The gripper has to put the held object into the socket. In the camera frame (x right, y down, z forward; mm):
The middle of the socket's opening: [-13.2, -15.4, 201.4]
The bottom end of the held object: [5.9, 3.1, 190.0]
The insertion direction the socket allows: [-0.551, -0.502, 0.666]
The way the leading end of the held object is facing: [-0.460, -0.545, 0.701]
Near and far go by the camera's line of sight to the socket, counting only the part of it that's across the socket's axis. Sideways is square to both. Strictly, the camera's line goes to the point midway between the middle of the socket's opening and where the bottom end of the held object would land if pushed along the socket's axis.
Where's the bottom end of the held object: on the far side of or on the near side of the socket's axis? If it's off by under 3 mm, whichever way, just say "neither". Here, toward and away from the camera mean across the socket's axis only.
Far side
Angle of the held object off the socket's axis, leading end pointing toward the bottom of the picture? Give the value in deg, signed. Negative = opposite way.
-5
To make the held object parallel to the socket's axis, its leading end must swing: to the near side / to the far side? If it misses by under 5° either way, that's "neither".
neither
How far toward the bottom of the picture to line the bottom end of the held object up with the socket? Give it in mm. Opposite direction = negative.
-1.0
